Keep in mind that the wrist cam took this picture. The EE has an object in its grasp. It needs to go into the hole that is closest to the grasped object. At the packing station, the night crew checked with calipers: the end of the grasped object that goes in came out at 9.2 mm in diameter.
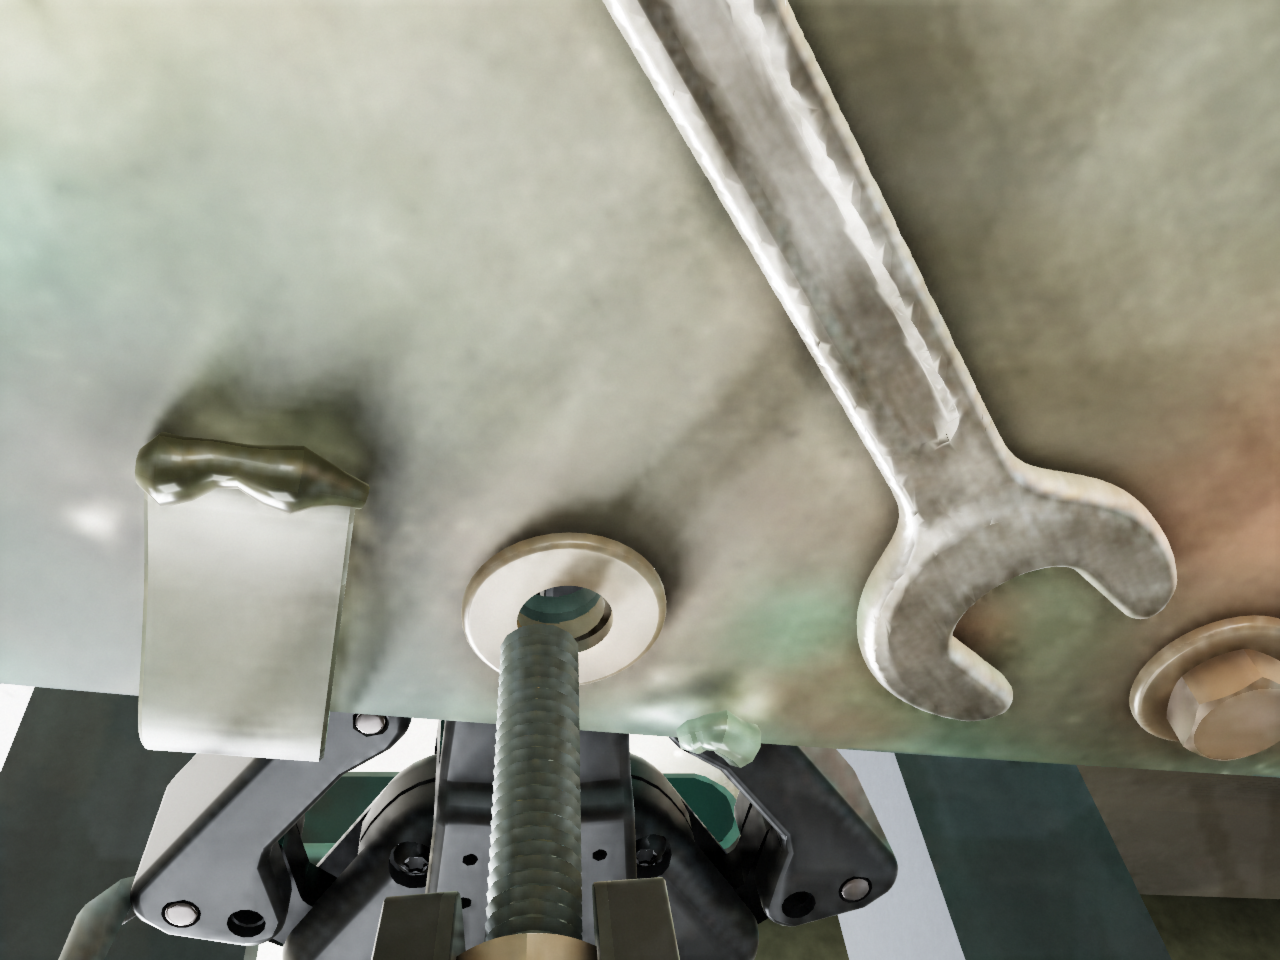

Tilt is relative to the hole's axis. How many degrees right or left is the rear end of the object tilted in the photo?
3° left.
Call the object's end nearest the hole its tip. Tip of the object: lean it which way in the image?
Left
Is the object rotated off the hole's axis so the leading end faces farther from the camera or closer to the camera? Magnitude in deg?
closer, 1 degree
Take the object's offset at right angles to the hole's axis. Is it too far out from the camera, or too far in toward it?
Too far out from the camera, 2.4 mm.
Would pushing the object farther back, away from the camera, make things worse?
Yes
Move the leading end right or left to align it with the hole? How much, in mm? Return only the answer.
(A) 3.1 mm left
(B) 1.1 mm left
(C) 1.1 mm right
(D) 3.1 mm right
D
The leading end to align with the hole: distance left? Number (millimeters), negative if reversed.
-3.1
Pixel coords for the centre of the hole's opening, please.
(565, 620)
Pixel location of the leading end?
(539, 646)
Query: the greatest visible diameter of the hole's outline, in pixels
96 px
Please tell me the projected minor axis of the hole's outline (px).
68 px
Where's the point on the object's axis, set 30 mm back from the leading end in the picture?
(535, 875)
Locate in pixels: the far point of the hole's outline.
(567, 654)
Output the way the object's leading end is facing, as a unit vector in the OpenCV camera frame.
[-0.05, -0.63, 0.78]
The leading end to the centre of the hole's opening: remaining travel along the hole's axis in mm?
1.5 mm
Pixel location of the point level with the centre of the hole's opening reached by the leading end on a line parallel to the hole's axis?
(539, 637)
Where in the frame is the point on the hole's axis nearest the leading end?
(566, 629)
